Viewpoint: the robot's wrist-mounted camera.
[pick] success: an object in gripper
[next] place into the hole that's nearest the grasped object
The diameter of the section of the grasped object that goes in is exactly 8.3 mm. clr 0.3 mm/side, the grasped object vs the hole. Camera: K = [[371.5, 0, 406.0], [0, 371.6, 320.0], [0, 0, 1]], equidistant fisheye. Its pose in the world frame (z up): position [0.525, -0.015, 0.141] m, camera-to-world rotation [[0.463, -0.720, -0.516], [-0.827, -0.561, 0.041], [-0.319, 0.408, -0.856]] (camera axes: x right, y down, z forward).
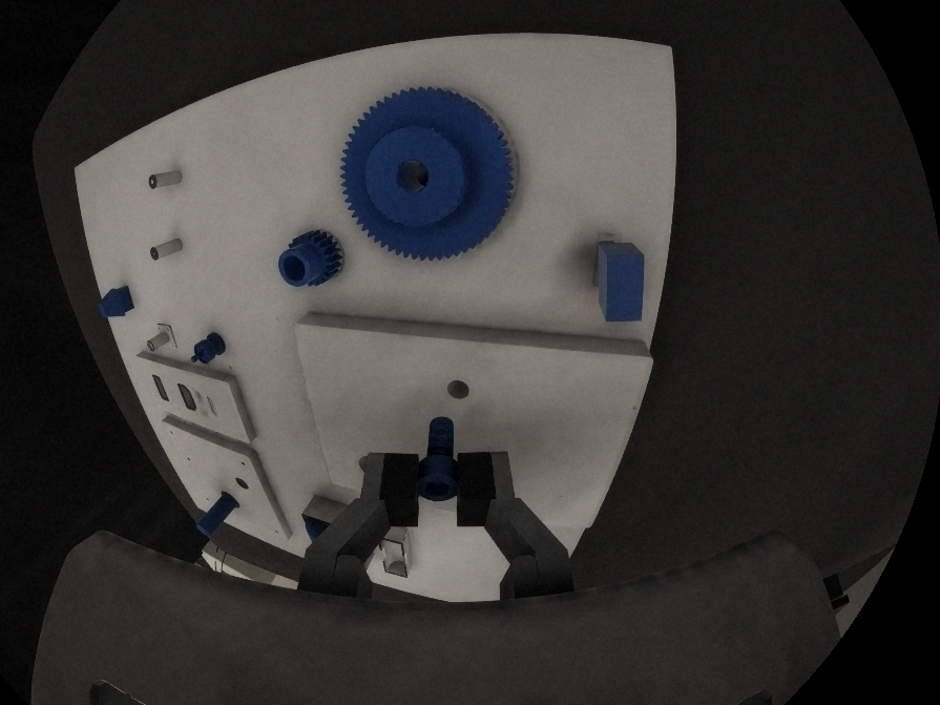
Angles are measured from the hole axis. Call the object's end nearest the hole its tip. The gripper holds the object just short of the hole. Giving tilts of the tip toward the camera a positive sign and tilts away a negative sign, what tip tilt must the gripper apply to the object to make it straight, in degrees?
+3°
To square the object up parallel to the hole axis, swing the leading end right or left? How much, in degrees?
right, 11 degrees
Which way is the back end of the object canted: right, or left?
It's canted right.
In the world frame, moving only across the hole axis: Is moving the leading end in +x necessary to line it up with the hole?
no
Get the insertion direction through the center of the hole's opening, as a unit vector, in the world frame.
[0.00, 0.00, -1.00]
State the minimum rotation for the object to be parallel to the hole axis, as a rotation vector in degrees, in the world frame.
[-10, -6, 0]
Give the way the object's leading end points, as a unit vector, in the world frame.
[-0.10, 0.18, -0.98]
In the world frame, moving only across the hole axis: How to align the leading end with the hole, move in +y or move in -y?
-y
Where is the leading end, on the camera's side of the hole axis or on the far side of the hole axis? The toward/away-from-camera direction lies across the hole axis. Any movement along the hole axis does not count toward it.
camera's side
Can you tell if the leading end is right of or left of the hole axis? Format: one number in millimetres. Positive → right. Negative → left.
-1.2
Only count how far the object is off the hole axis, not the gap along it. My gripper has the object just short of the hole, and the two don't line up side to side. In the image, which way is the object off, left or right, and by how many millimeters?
Left, 1.2 mm
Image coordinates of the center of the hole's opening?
(458, 389)
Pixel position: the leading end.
(441, 424)
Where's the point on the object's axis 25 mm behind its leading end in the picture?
(437, 479)
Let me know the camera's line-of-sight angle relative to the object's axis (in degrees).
41 degrees
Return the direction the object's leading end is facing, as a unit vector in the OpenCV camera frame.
[0.12, -0.42, 0.90]
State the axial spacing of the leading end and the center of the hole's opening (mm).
25.8 mm
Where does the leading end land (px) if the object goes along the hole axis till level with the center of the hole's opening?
(457, 383)
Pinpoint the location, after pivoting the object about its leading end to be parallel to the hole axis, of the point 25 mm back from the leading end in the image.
(420, 476)
